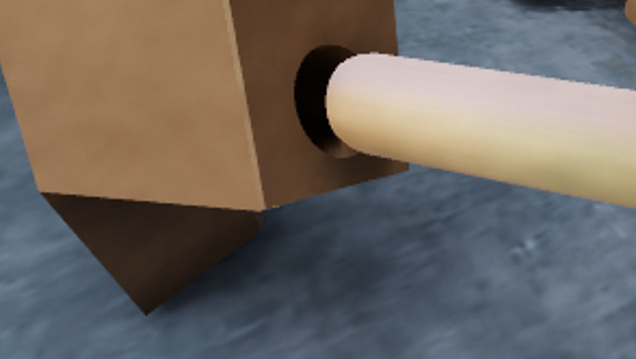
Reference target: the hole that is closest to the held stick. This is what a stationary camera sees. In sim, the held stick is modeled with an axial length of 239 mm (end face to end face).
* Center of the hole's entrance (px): (341, 102)
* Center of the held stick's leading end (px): (348, 100)
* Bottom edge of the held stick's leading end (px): (347, 141)
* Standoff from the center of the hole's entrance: 0.1 cm
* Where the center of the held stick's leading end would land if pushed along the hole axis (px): (341, 100)
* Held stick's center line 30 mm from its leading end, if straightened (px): (528, 99)

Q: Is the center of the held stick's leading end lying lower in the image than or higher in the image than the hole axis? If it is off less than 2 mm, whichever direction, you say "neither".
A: neither

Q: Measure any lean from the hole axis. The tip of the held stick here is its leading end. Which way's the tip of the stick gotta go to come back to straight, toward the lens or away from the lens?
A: Away

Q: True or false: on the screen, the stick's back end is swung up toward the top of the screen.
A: False
